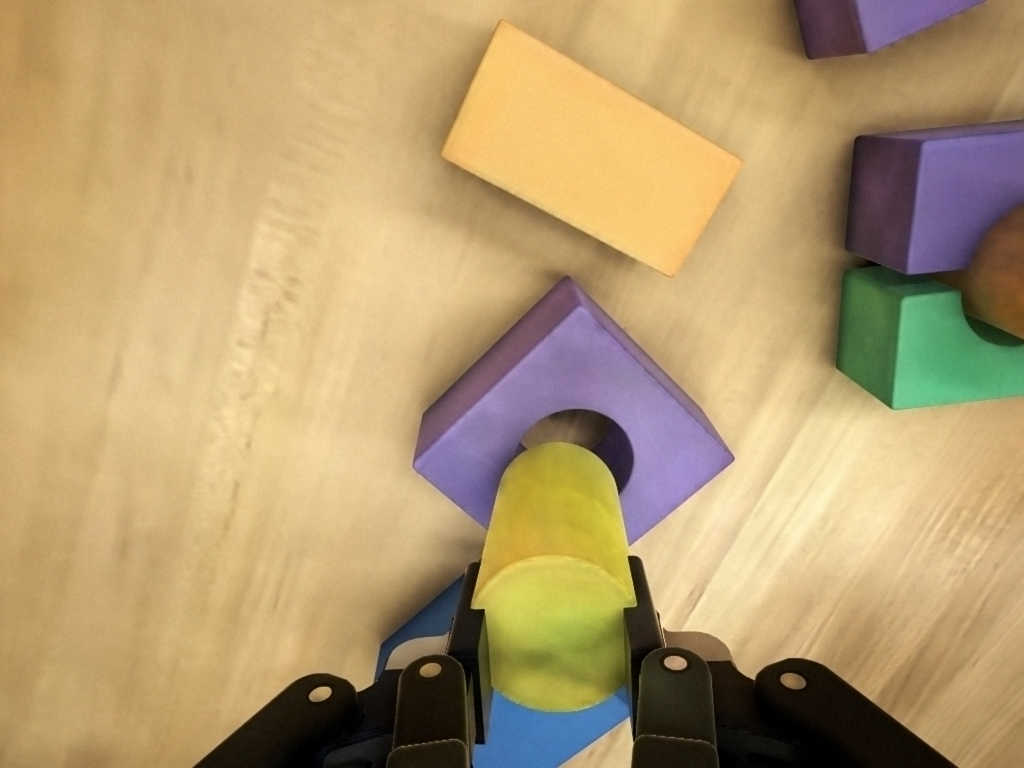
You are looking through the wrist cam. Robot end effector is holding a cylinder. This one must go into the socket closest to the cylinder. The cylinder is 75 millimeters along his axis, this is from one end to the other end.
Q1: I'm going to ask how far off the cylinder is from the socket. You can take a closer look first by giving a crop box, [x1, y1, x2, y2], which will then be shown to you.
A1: [270, 268, 770, 768]
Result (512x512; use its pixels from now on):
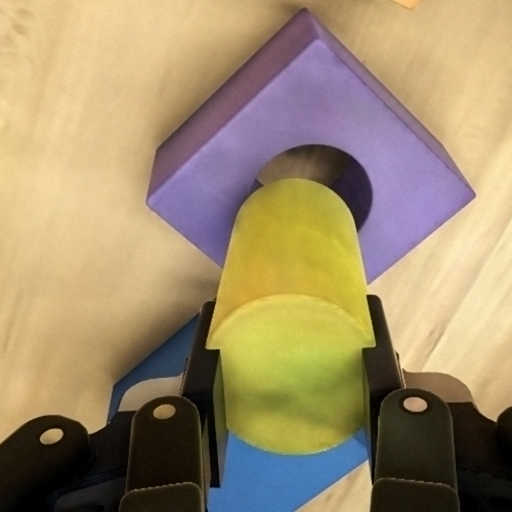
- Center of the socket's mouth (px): (311, 200)
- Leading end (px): (294, 235)
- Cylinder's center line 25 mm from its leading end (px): (293, 271)
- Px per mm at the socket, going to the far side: 2.8
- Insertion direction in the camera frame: [-0.03, -0.38, 0.93]
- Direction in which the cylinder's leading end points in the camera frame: [0.07, -0.24, 0.97]
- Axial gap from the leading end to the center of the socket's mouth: 7.1 mm
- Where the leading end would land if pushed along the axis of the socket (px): (292, 223)
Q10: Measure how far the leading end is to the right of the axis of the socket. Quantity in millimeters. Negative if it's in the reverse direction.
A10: -7.3
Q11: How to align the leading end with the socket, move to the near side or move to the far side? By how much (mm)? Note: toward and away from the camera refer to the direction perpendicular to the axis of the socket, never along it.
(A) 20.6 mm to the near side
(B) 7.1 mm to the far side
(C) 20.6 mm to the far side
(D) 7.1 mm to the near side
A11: D
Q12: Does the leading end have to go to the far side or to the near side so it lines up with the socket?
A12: Near side
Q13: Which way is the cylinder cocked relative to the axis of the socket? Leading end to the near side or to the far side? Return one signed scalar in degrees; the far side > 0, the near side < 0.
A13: 9
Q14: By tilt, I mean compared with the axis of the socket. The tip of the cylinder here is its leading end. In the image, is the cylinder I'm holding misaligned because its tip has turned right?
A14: Yes
